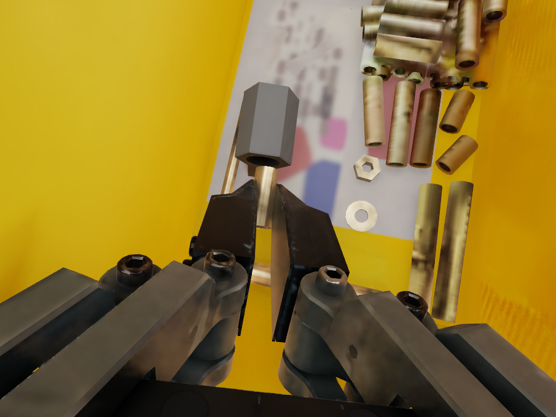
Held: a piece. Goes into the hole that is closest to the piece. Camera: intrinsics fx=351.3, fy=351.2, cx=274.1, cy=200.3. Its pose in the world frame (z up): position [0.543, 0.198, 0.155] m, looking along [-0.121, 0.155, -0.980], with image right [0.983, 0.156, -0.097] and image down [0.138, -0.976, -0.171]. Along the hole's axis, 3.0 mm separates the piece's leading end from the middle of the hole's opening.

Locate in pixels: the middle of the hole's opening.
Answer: (262, 161)

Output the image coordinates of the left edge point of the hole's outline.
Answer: (245, 159)

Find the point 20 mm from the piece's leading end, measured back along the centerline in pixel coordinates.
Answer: (259, 224)

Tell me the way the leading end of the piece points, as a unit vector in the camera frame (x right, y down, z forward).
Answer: [0.12, -0.97, 0.23]

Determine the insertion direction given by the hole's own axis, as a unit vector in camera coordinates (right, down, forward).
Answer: [0.13, -0.98, 0.16]

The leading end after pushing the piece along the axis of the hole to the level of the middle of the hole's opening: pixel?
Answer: (268, 162)

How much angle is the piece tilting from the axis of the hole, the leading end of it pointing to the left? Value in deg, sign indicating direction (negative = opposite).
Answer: 0

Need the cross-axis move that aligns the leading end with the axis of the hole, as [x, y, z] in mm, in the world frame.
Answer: [-1.9, -0.1, 0.1]

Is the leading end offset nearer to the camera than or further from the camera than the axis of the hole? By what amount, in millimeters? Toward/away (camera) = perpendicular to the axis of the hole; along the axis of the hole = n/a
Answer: 0 mm

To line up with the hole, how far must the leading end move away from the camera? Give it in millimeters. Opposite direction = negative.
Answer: 0

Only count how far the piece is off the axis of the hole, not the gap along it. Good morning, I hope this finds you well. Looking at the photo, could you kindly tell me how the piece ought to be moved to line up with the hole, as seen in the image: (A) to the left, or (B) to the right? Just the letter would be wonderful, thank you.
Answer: A

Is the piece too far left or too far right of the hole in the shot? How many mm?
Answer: Right, 2 mm

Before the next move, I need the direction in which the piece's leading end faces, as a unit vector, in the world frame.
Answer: [-0.04, 1.00, -0.07]

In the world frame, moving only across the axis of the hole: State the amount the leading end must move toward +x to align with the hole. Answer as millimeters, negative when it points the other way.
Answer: -2
